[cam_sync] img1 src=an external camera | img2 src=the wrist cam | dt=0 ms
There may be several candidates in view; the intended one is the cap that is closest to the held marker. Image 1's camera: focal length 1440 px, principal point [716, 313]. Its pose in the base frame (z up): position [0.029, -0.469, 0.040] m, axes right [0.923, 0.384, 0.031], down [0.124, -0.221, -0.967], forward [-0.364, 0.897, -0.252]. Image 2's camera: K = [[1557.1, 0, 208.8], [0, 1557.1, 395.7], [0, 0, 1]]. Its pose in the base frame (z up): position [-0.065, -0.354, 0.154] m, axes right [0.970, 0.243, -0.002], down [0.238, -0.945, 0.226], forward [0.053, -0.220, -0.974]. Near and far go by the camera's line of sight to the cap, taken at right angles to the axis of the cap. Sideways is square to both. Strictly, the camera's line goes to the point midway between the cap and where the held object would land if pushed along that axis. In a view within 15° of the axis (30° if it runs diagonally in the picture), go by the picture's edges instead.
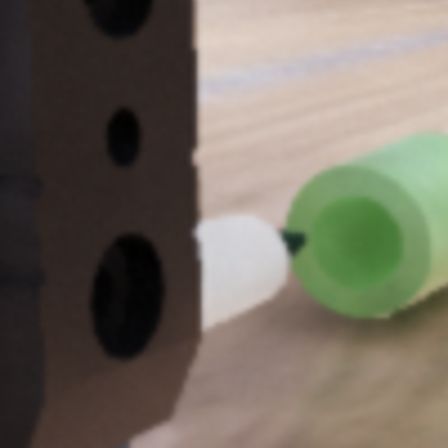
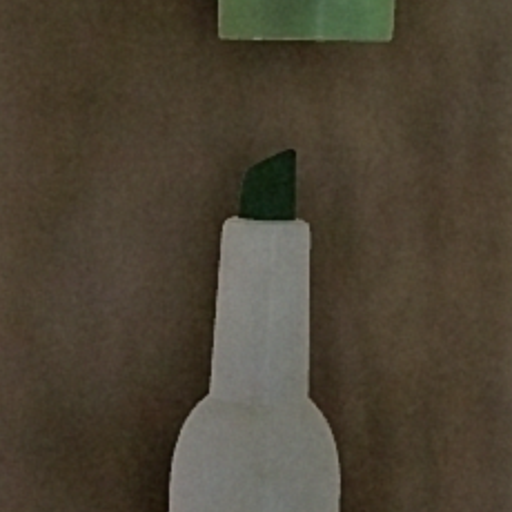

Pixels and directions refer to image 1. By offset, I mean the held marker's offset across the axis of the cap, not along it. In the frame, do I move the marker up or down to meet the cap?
down
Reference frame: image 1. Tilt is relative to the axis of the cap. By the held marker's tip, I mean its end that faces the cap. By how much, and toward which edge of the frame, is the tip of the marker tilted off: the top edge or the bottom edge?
2.8° toward the bottom edge
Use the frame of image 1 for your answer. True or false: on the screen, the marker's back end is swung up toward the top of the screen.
True
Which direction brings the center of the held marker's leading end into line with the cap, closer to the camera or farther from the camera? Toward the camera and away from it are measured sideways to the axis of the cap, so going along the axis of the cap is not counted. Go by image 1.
Closer
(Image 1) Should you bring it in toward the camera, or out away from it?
In toward the camera
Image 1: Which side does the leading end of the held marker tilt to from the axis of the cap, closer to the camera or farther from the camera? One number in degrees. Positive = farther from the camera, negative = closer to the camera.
0.0
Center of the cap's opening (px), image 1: [357, 242]
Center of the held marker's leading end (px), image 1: [292, 243]
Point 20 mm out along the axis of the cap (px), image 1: [264, 287]
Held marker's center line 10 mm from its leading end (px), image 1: [238, 260]
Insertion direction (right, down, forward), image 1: [0.16, -0.24, 0.96]
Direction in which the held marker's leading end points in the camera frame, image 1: [0.18, -0.20, 0.96]
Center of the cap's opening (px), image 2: [305, 39]
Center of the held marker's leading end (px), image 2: [278, 147]
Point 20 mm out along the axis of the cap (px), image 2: [298, 259]
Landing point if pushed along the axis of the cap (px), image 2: [281, 39]
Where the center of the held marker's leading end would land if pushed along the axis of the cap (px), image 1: [335, 224]
